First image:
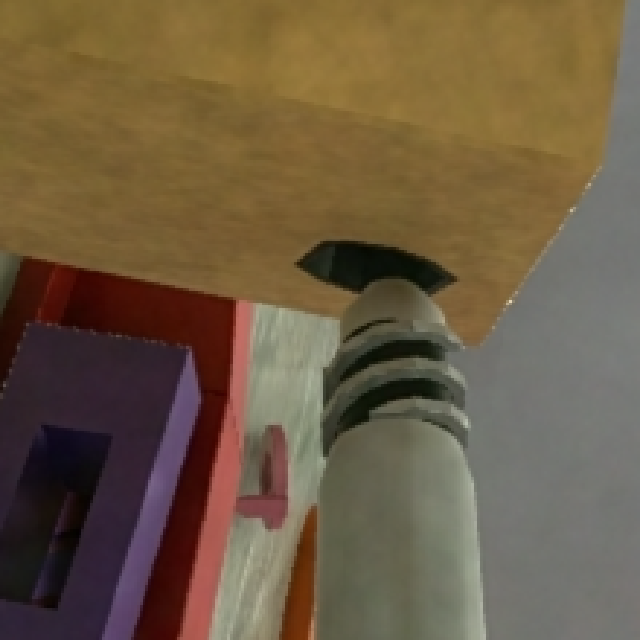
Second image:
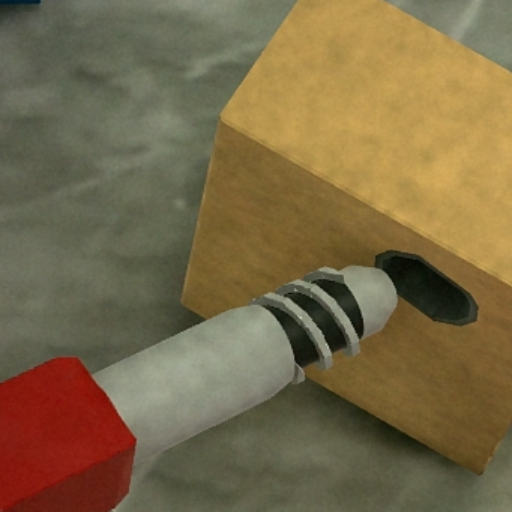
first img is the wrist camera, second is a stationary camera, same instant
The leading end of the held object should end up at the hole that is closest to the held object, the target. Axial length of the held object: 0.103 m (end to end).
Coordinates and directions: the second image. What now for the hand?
Swing the held object's tail end 29° to the right and 6° away from the viewer, pivoting on its leading end. Move the held object 0.0053 m to the right and 0.0018 m away from the viewer. Then slide it straight in.
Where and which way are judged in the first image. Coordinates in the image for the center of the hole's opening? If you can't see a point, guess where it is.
(374, 271)
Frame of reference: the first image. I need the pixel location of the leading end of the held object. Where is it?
(391, 299)
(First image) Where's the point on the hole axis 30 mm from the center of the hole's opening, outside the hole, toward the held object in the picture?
(322, 546)
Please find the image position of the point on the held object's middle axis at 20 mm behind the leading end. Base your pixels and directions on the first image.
(395, 450)
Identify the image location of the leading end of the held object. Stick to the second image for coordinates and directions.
(385, 288)
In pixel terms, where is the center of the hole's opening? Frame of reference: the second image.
(425, 288)
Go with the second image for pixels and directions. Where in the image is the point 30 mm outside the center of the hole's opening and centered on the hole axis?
(331, 444)
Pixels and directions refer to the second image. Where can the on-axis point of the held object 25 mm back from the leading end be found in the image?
(249, 353)
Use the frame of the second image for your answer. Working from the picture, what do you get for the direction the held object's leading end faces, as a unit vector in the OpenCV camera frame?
[0.79, -0.38, 0.48]
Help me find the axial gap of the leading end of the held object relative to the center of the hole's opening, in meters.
0.0043 m
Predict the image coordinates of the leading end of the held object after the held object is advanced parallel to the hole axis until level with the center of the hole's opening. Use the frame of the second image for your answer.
(398, 266)
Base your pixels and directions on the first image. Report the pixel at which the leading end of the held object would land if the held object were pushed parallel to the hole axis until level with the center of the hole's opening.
(399, 261)
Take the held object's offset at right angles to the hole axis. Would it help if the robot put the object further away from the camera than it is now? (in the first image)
Yes
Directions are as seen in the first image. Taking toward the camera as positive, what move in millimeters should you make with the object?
-5.1 mm
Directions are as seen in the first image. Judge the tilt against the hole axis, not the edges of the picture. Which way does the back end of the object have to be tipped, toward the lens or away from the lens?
Away from the lens
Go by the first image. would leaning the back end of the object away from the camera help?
yes
